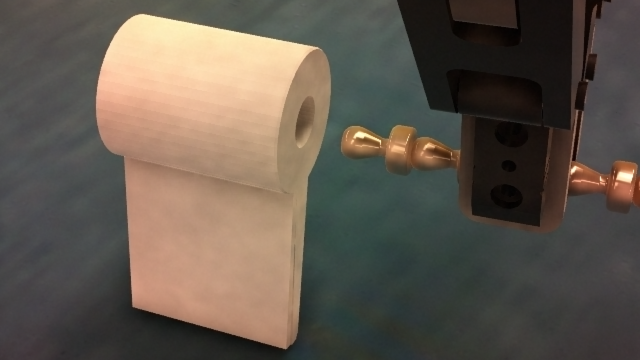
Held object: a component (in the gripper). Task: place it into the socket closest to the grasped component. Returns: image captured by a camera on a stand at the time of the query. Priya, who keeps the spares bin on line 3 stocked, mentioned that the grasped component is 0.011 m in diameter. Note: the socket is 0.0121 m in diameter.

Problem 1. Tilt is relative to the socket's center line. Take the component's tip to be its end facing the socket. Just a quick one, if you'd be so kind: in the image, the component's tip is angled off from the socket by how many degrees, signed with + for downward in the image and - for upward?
+3°
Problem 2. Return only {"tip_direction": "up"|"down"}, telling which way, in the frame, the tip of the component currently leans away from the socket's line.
{"tip_direction": "down"}
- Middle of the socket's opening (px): [305, 121]
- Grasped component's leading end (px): [343, 140]
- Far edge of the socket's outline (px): [313, 123]
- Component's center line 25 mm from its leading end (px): [452, 159]
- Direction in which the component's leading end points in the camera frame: [-0.95, -0.17, 0.26]
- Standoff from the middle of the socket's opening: 9.8 mm
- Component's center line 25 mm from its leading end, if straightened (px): [450, 163]
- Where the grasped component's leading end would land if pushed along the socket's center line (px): [303, 132]
